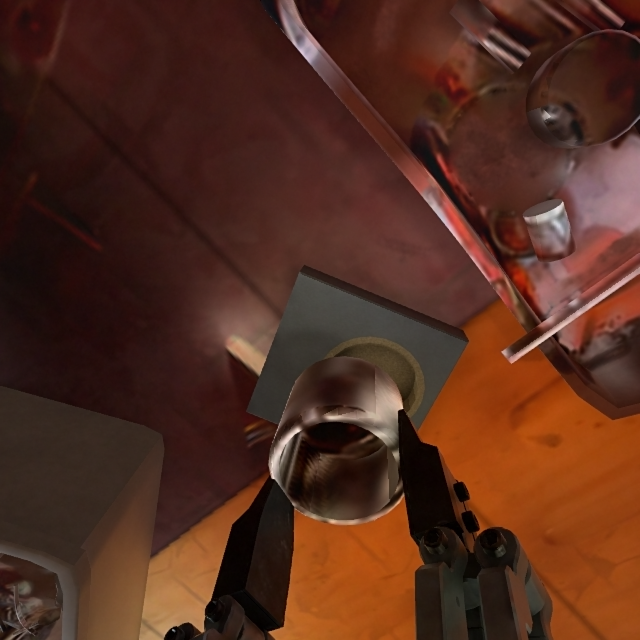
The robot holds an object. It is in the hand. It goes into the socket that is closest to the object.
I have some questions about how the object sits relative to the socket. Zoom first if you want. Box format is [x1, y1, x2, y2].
[210, 240, 490, 520]
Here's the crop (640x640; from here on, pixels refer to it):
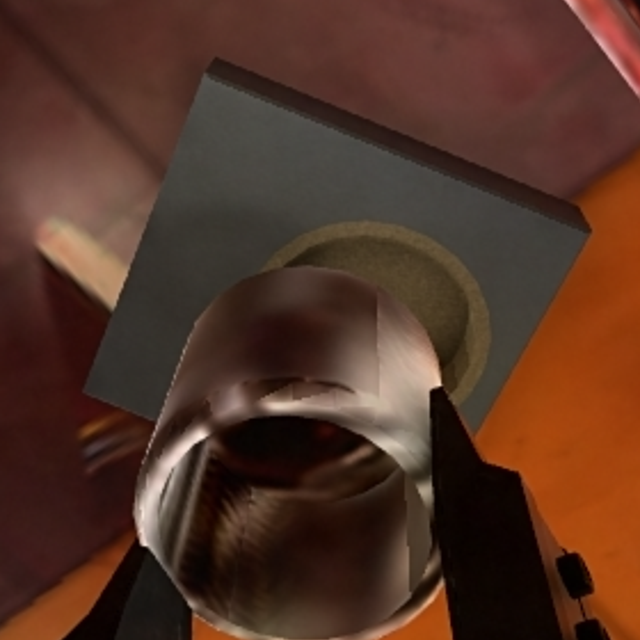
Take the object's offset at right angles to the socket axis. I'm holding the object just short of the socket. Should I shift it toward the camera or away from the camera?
I should shift it away from the camera.
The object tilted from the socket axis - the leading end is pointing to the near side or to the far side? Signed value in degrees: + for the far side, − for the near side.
0
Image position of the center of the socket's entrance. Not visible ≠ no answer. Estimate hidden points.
[364, 335]
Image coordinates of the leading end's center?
[309, 383]
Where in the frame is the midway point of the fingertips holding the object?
[305, 448]
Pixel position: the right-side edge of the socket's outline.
[475, 343]
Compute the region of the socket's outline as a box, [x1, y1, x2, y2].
[255, 235, 475, 429]
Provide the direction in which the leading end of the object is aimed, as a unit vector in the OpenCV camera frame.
[0.12, -0.33, 0.93]
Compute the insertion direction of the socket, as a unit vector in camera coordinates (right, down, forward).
[0.11, -0.33, 0.94]
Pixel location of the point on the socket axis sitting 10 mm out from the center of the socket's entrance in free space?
[363, 355]
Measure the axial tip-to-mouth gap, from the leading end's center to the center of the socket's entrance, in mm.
44.4
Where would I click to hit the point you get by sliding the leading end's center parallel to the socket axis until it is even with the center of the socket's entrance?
[319, 289]
